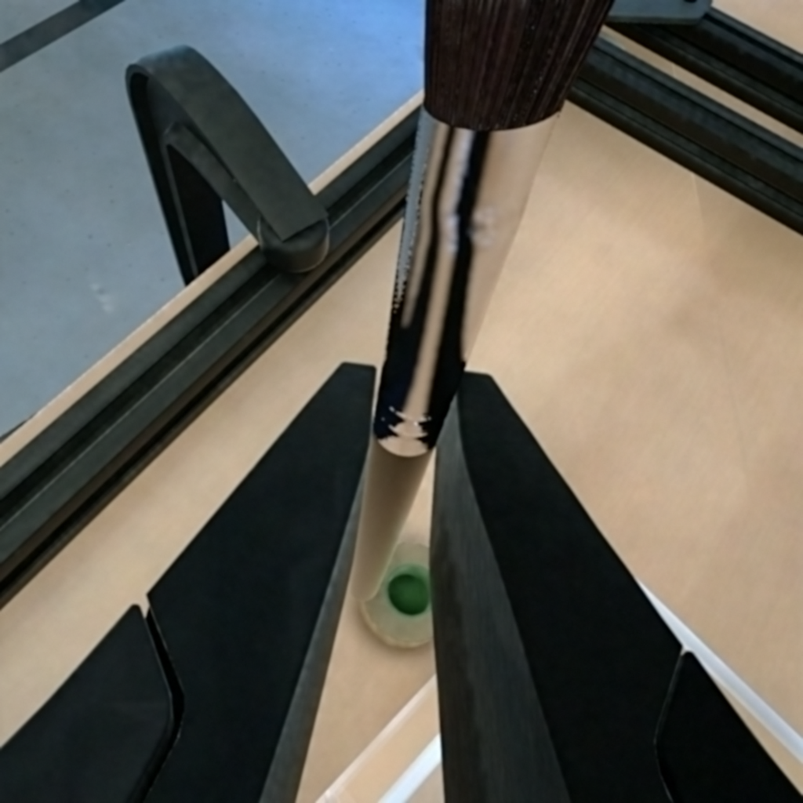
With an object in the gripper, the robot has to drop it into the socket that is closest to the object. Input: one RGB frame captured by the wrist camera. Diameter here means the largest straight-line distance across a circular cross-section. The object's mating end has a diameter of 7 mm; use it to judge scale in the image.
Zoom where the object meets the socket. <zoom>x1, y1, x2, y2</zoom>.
<zoom>210, 500, 430, 720</zoom>
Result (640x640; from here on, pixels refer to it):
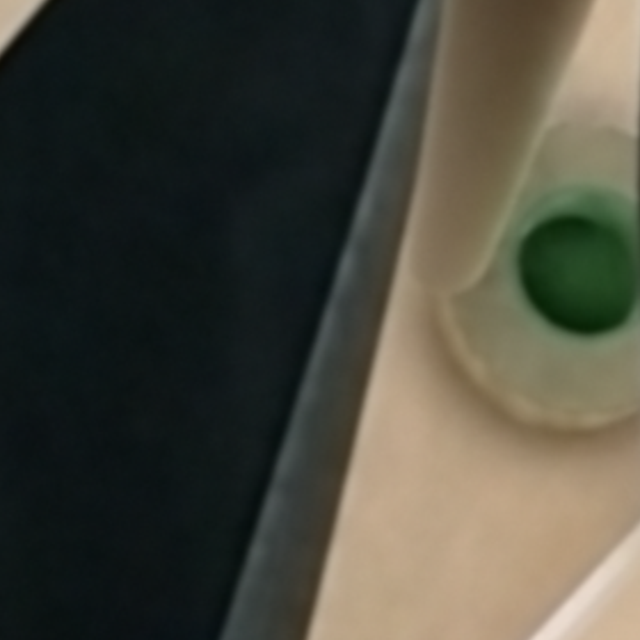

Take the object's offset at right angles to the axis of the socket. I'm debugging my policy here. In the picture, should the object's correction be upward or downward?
Upward

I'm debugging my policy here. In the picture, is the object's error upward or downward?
Downward

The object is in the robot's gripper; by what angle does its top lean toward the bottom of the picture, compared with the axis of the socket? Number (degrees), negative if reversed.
-2

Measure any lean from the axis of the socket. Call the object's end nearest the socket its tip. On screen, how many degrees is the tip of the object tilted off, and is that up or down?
2°, down

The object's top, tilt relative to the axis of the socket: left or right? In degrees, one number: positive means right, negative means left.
0

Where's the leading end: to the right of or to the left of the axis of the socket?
left

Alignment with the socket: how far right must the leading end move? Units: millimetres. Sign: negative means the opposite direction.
13.6

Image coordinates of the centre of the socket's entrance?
(586, 262)

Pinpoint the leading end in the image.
(444, 254)

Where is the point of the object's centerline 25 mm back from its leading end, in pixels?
(466, 174)

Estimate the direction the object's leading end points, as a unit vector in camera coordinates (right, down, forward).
[-0.11, 0.47, 0.88]

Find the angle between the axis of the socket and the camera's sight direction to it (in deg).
13°

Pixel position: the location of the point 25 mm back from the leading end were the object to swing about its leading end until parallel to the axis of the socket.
(469, 185)
